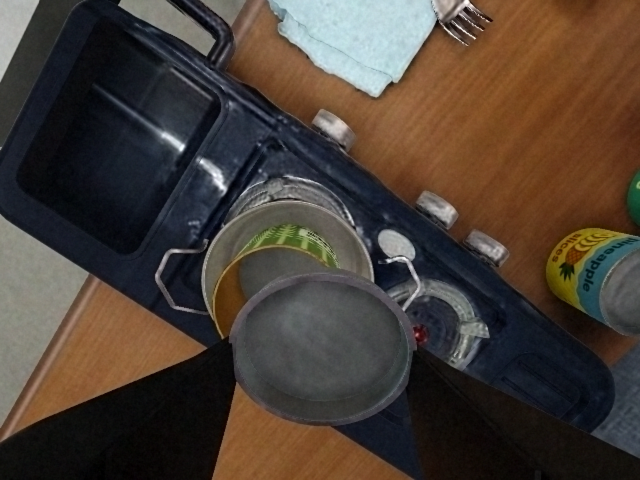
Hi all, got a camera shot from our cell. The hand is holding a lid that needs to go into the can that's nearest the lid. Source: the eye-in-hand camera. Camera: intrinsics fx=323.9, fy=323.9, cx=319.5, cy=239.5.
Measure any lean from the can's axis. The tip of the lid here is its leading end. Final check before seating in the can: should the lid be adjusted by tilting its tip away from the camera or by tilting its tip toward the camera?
It should be adjusted by tilting its tip 8° away from the camera.

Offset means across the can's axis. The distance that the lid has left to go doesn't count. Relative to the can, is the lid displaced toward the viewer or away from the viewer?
Toward the viewer

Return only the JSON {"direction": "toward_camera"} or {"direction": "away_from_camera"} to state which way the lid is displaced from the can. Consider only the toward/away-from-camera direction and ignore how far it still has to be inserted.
{"direction": "toward_camera"}

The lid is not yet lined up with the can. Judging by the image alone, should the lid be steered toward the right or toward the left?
Toward the left
